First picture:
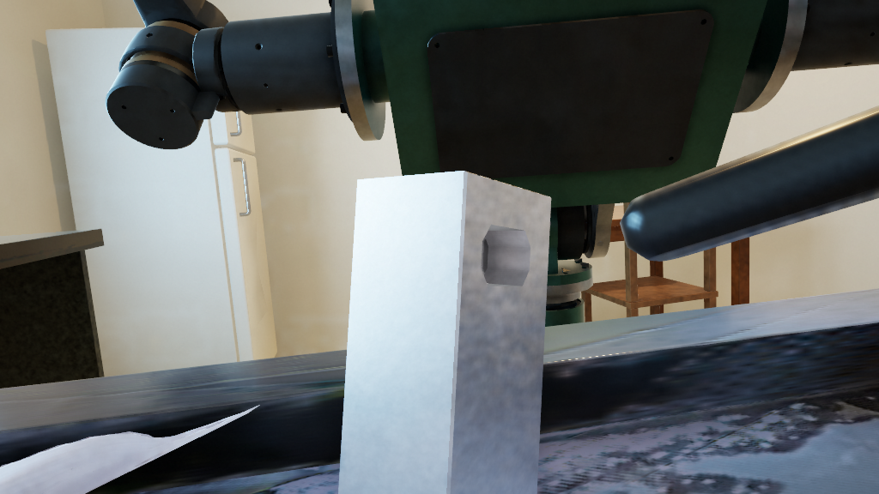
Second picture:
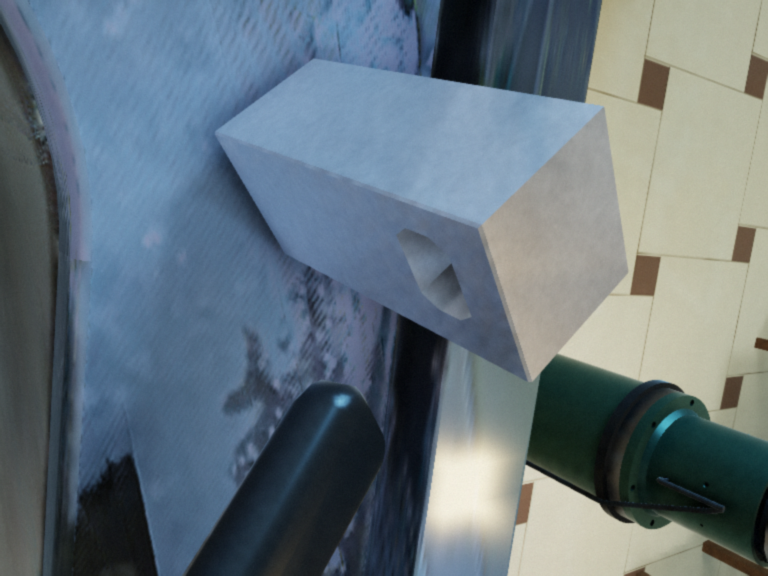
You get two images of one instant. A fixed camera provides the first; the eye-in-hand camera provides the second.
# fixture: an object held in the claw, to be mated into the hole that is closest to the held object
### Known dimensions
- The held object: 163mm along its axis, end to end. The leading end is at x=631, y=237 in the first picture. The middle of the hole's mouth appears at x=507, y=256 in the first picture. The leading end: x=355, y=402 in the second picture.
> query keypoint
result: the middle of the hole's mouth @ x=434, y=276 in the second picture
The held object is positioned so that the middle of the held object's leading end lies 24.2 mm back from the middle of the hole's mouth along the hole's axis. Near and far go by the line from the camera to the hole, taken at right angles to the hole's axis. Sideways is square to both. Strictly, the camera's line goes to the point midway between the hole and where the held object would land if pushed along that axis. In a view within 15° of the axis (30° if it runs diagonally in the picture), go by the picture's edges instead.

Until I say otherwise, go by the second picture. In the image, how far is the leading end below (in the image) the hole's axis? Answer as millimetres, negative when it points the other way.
5.5

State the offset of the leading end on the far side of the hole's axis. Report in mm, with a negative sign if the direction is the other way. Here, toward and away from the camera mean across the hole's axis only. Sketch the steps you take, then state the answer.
The second picture: leading end at x=355, y=402, hole at x=434, y=276
The first picture: leading end at x=631, y=237, hole at x=507, y=256
Let g be the gap along the axis, d the offset away from the second picture's camera, and s the offset downward in the second picture
s ≈ 5.5 mm
In the second picture it looks 21.8 mm out along the axis: 0.92 g + 0.4 d - 0.01 s = 21.8
In the first picture it looks -4.4 mm across the axis (down is positive): 0.7 d - 0.71 s = -4.4
Solving: g = 24.1 mm, d = -0.7 mm
Answer: -0.7

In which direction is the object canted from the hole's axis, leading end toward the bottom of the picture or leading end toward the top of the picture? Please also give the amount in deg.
12 degrees up

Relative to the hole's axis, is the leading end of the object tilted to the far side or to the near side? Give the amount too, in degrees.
15 degrees to the far side
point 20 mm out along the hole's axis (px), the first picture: x=601, y=260
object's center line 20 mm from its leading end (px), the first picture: x=750, y=197
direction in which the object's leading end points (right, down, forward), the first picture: [-0.73, 0.31, 0.61]
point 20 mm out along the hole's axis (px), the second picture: x=349, y=358
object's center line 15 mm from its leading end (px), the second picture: x=305, y=486
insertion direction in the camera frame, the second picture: [0.68, -0.65, 0.34]
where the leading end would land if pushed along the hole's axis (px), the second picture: x=458, y=298
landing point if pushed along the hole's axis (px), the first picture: x=516, y=236
